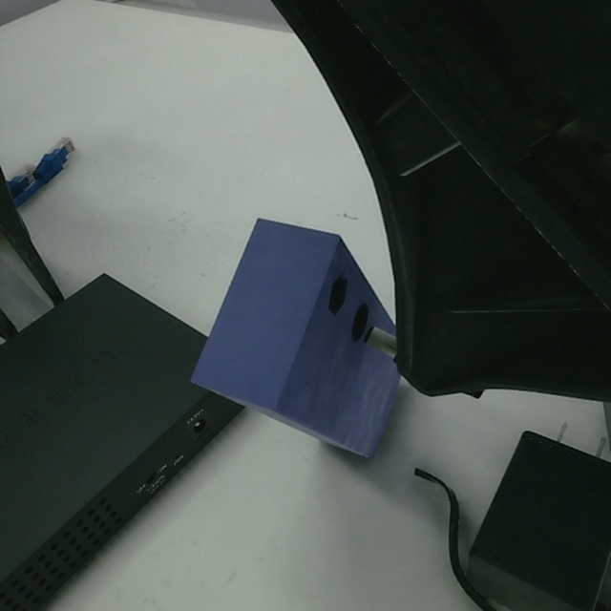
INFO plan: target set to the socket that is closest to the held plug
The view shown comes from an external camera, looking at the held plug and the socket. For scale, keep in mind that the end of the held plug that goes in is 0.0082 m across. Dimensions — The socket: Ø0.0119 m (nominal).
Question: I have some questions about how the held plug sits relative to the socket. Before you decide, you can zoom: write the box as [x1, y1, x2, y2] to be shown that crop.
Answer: [320, 270, 430, 380]
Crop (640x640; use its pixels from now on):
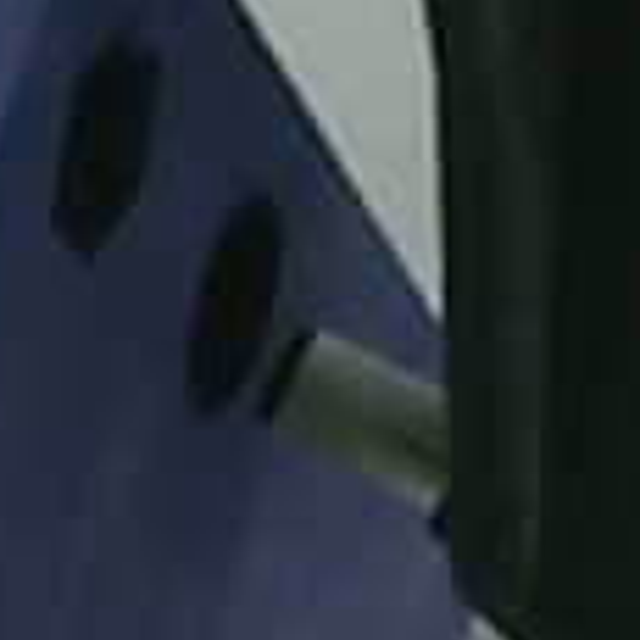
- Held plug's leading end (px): [277, 369]
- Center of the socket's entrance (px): [235, 304]
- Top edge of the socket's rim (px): [266, 191]
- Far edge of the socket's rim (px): [271, 315]
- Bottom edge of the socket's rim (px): [204, 418]
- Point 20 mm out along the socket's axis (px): [615, 407]
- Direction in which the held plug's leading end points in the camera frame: [-0.88, -0.45, 0.18]
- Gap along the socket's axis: 3 mm
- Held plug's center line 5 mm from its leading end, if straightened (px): [371, 395]
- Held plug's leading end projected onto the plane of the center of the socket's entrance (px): [214, 352]
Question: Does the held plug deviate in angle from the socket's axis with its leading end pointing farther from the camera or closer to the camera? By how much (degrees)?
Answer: Closer, 14 degrees
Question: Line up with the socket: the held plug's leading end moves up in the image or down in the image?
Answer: Up
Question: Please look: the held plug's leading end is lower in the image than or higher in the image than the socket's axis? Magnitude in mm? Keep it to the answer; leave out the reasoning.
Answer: Lower, 3 mm
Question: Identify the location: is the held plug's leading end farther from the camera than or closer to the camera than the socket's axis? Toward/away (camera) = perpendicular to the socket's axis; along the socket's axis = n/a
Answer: Closer
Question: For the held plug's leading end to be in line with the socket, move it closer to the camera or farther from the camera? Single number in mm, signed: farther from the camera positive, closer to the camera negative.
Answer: +1
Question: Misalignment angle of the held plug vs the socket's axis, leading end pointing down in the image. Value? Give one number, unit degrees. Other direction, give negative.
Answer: -12
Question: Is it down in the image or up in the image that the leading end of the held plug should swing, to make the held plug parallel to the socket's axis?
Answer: Down
